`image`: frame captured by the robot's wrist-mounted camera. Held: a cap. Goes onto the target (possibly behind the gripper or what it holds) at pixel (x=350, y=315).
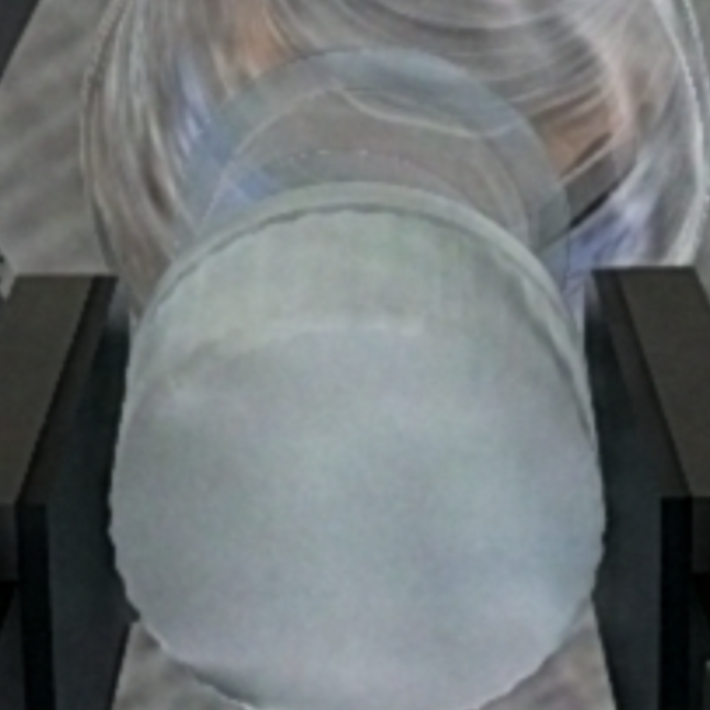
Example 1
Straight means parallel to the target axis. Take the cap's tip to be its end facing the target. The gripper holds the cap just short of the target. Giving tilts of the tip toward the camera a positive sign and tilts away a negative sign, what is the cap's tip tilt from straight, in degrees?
+7.3°
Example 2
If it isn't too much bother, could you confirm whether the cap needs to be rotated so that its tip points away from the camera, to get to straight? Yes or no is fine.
Yes
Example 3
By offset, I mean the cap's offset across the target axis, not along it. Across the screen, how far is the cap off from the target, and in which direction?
1.6 mm to the right
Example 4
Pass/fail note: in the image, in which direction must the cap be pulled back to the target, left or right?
Left
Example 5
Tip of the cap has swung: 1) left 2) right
1
